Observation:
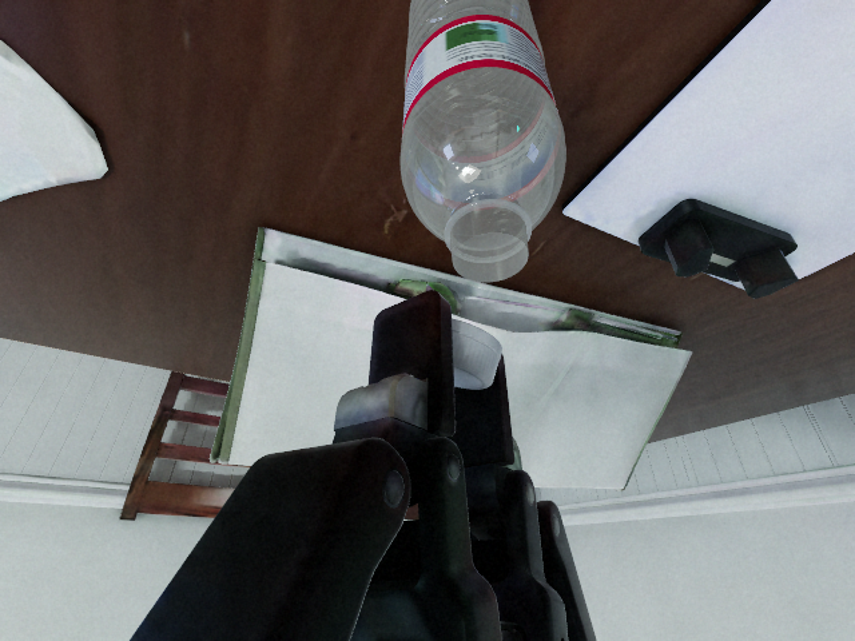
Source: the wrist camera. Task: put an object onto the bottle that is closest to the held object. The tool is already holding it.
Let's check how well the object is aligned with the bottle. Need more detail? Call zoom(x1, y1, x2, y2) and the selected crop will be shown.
zoom(330, 170, 570, 410)
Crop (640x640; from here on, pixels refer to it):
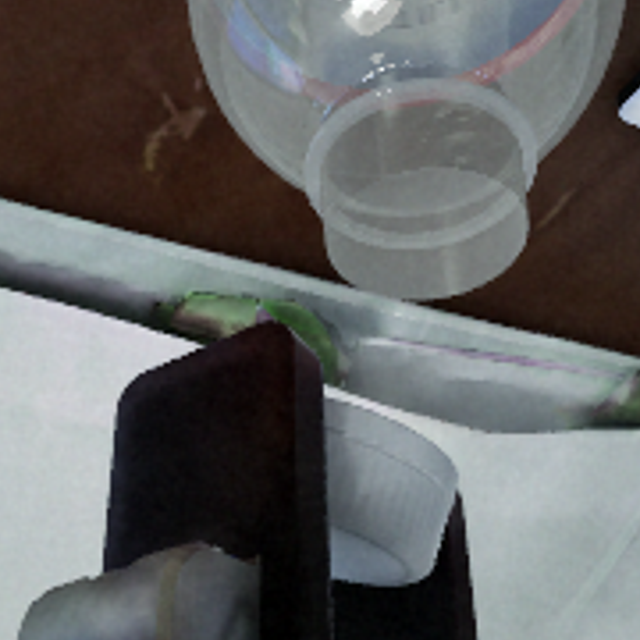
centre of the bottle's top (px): [425, 239]
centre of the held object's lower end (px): [332, 445]
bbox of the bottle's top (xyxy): [324, 166, 528, 301]
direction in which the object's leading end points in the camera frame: [0.30, -0.89, 0.34]
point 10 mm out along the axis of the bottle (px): [432, 304]
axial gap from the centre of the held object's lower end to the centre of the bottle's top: 27.2 mm
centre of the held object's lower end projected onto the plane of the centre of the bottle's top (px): [326, 256]
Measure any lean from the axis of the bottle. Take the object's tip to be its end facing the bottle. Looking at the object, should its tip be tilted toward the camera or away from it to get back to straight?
away
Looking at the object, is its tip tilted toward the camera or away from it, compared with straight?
toward
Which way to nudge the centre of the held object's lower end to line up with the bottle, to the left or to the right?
right
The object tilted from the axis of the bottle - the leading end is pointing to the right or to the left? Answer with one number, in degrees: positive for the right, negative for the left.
18
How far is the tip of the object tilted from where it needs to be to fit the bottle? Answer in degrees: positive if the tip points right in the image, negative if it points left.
+18°
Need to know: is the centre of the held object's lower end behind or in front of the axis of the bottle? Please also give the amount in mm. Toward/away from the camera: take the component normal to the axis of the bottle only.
behind, 1.8 mm
